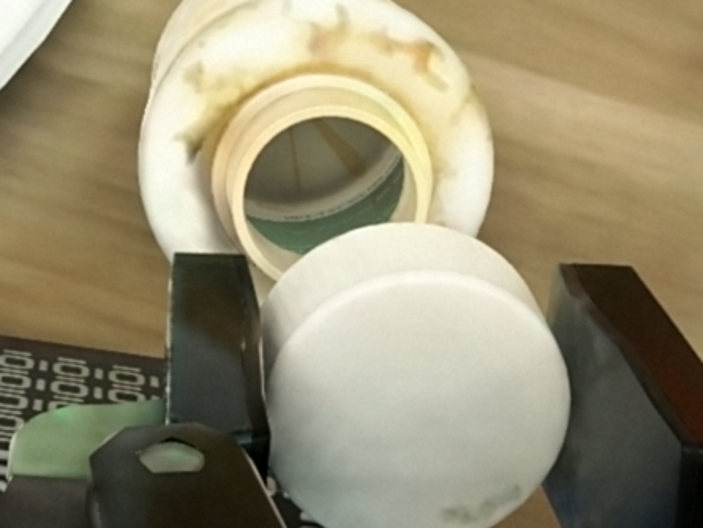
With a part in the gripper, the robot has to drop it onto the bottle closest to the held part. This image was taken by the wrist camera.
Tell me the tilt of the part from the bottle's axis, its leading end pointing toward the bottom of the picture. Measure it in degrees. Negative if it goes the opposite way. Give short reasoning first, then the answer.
Leading end at [394, 360]
10 mm back along its center line: [413, 411]
If it were straight, that would be at [407, 394]
The difference has a component of 17.6 px toward the bottom of the picture
At about 11.17 px/mm, that's 17.6 / 11.17 = 1.6 mm
Its rear end leans asin(1.6 / 10) = 9° that way, so its leading end points toward the top of the picture
Final answer: -9
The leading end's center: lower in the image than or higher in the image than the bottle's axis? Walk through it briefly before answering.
Leading end at [394, 360], bottle at [329, 202]
Gap along the axis ≈ 33.1 mm
Pushed straight on, it lands at [360, 270]
Its miss has a component of 68.5 px toward the bottom of the picture
Scale that way ≈ 8.99 px/mm
Offset = 68.5 / 8.99 = 7.6 mm
Final answer: Lower
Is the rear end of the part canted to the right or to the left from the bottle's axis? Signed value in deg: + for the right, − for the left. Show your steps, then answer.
Leading end at [394, 360]
10 mm back along its center line: [413, 411]
If it were straight, that would be at [407, 394]
The difference has a component of 6.4 px to the right
At about 11.68 px/mm, that's 6.4 / 11.68 = 0.5 mm
Its rear end leans asin(0.5 / 10) = 3° that way, so its leading end points to the left
Final answer: +3
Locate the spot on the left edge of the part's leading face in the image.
[244, 362]
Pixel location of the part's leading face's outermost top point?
[402, 220]
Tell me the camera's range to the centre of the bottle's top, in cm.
20.1 cm
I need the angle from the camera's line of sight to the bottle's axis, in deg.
13
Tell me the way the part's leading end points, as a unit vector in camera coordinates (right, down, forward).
[-0.02, -0.32, 0.95]
